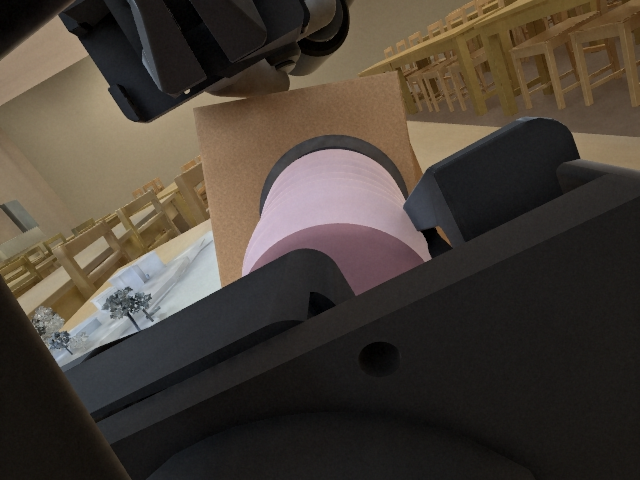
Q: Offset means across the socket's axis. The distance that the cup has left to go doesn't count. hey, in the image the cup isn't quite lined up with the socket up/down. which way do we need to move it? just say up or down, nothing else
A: up
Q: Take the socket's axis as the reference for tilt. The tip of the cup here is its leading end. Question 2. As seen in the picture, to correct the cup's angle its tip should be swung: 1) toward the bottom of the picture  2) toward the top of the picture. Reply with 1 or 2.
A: 1
